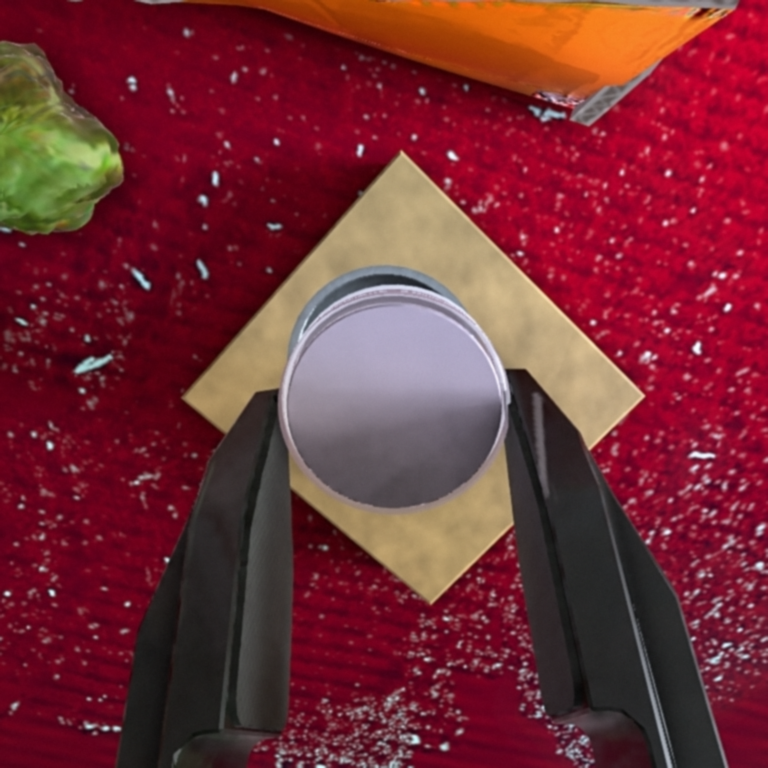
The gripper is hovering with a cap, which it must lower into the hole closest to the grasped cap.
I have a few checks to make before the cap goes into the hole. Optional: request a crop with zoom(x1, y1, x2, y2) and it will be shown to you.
zoom(290, 240, 630, 580)
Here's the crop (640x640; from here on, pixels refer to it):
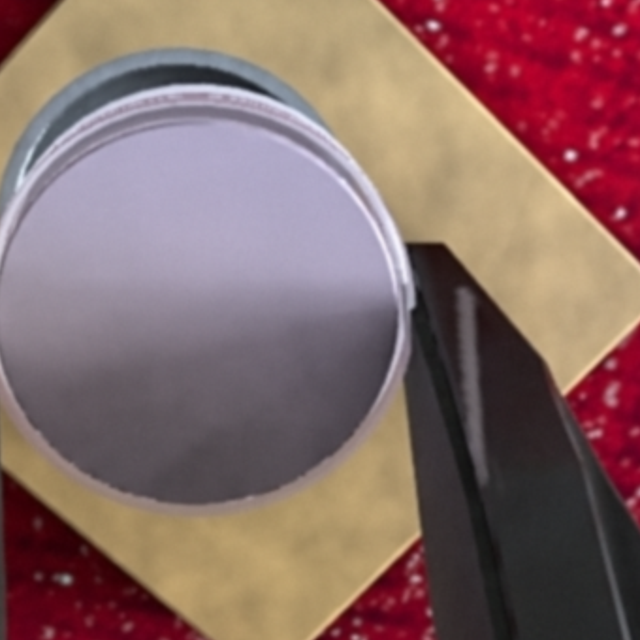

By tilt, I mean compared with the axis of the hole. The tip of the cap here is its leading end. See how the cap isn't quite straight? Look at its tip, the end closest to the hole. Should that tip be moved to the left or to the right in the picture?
Left

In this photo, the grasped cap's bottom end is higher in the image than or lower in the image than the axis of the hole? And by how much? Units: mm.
0.5 mm higher

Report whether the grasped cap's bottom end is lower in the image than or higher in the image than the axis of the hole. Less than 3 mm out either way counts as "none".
none

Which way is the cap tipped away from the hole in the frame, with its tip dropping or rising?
rising
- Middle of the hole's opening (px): [177, 233]
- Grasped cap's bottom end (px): [195, 279]
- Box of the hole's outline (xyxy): [11, 64, 342, 391]
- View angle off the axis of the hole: 10°
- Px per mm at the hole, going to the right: 8.1
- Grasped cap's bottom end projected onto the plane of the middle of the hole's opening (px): [182, 229]
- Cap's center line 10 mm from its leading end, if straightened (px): [202, 303]
